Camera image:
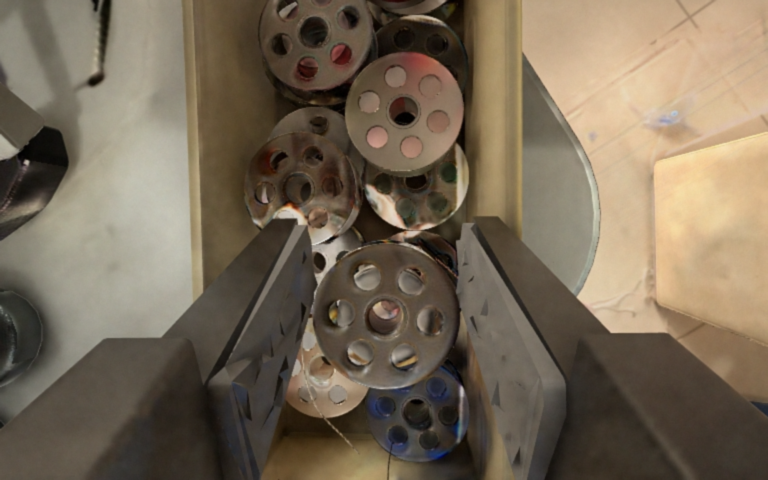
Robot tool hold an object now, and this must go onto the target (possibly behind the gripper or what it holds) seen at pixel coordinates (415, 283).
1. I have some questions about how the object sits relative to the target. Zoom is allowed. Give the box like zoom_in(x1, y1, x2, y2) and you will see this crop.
zoom_in(210, 180, 470, 440)
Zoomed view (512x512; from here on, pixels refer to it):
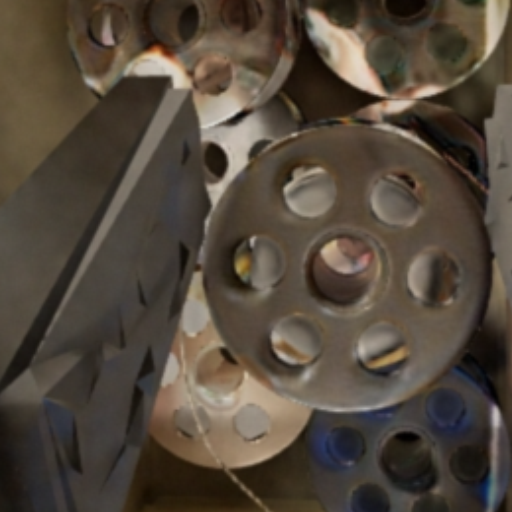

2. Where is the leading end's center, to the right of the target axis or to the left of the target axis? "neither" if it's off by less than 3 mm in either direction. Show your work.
Leading end at (348, 244), target at (405, 203)
Gap along the axis ≈ 18.3 mm
Pushed straight on, it lands at (359, 217)
Its miss has a component of 46.3 px left
Scale that way ≈ 7.93 px/mm
Offset = 46.3 / 7.93 = 5.8 mm
Answer: Left

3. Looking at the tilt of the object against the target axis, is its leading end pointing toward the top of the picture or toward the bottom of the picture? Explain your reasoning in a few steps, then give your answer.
Leading end at (348, 244)
10 mm back along its center line: (347, 268)
If it were straight, that would be at (339, 264)
The difference has a component of 4.0 px toward the bottom of the picture
At about 10.97 px/mm, that's 4.0 / 10.97 = 0.4 mm
Its back end leans asin(0.4 / 10) = 2° that way, so its leading end points toward the top of the picture
Answer: Up

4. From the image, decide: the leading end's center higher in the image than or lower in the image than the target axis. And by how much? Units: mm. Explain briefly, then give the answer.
Leading end at (348, 244), target at (405, 203)
Gap along the axis ≈ 18.3 mm
Pushed straight on, it lands at (359, 217)
Its miss has a component of 15.0 px toward the bottom of the picture
Scale that way ≈ 7.9 px/mm
Offset = 15.0 / 7.9 = 1.9 mm
Answer: 1.9 mm lower

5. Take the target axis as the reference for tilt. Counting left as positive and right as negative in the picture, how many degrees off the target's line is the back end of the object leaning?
-4°

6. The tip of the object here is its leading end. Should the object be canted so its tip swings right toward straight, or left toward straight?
Right

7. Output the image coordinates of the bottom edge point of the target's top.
(405, 307)

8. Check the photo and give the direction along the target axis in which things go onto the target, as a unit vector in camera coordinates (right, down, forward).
[0.08, -0.02, 1.00]

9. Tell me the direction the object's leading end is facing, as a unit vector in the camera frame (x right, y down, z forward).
[0.02, -0.06, 1.00]

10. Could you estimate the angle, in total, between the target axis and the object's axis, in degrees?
4
